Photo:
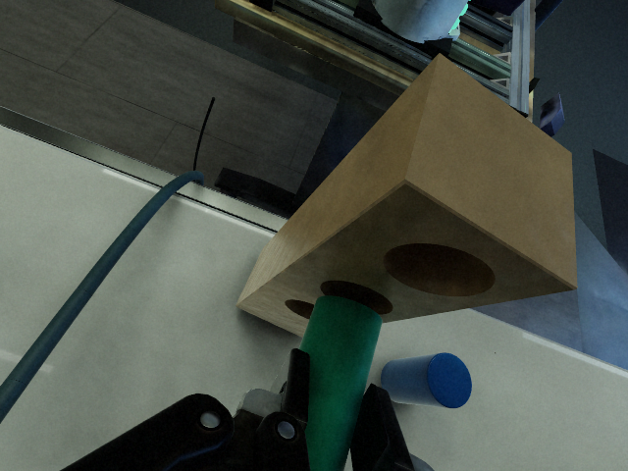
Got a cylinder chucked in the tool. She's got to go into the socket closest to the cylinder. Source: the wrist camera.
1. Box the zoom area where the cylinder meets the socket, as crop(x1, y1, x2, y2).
crop(200, 191, 480, 471)
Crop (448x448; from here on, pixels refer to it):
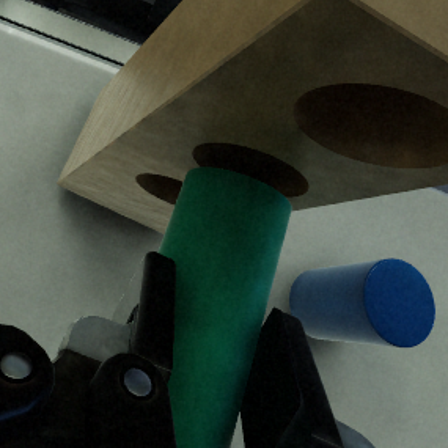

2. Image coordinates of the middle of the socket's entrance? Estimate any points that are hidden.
(248, 171)

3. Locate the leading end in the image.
(238, 190)

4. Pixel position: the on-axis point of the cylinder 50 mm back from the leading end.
(175, 393)

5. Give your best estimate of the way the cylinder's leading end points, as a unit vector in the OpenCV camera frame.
[0.34, -0.82, 0.46]

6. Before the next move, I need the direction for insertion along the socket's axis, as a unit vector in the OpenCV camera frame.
[0.33, -0.82, 0.47]

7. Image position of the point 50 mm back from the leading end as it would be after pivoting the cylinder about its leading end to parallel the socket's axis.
(176, 394)

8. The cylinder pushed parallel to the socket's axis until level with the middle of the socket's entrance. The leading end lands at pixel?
(241, 181)

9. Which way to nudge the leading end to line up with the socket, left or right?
right

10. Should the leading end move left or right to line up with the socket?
right

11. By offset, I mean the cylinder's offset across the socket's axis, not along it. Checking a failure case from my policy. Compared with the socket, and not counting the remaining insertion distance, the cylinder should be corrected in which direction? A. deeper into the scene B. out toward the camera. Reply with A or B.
B

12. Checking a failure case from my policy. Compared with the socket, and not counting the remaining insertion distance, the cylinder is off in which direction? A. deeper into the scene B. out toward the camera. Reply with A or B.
A

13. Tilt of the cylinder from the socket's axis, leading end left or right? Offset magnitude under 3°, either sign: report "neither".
neither
